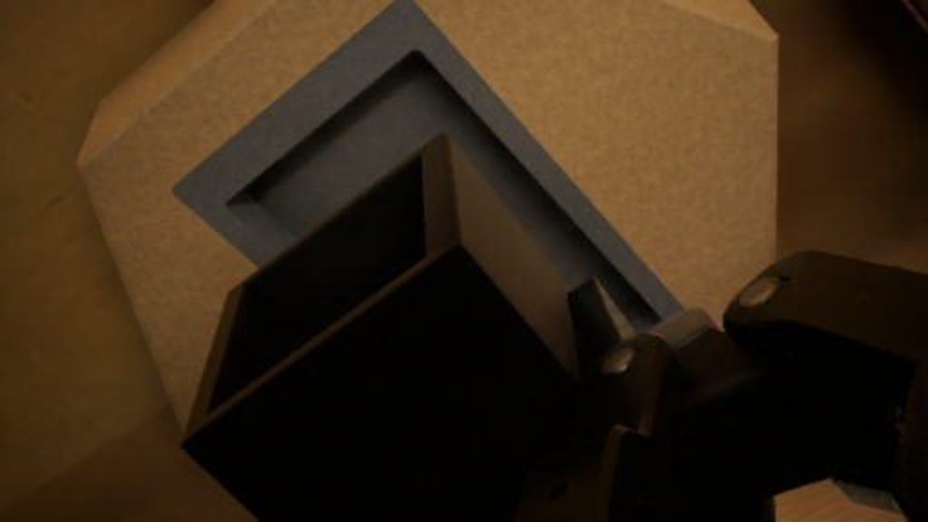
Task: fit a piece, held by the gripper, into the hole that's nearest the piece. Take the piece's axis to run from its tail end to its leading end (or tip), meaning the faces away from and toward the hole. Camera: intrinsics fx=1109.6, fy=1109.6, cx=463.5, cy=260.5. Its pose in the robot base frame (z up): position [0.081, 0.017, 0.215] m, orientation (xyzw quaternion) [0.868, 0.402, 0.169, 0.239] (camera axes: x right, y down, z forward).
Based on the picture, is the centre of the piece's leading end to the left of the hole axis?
No
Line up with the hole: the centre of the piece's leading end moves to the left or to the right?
Left
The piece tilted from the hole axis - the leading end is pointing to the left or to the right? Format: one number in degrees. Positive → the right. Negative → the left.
1
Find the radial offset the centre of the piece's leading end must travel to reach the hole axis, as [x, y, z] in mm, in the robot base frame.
[3.4, -3.0, 0.0]
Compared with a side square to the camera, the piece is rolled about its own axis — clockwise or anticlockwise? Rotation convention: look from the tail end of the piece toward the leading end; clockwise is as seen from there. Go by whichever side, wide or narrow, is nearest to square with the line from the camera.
Anticlockwise
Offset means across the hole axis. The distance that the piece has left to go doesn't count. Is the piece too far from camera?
No
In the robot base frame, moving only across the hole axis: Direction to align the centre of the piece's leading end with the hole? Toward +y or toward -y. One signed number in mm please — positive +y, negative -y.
-3.0
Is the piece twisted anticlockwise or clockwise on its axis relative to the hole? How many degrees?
Clockwise, 3°
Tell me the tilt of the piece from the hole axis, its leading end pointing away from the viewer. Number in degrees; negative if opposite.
9
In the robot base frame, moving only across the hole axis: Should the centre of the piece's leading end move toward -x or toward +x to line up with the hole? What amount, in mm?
+x, 3.4 mm
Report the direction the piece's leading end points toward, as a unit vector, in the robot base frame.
[0.14, -0.07, -0.99]
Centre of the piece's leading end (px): (483, 386)
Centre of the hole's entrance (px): (458, 268)
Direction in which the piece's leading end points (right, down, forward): [-0.07, -0.42, 0.90]
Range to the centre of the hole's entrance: 22.7 cm
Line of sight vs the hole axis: 34°
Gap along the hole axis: 42.9 mm
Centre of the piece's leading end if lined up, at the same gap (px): (482, 406)
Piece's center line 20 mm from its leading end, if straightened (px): (498, 469)
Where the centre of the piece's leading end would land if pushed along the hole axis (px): (459, 249)
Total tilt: 9°
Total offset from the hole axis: 4.6 mm
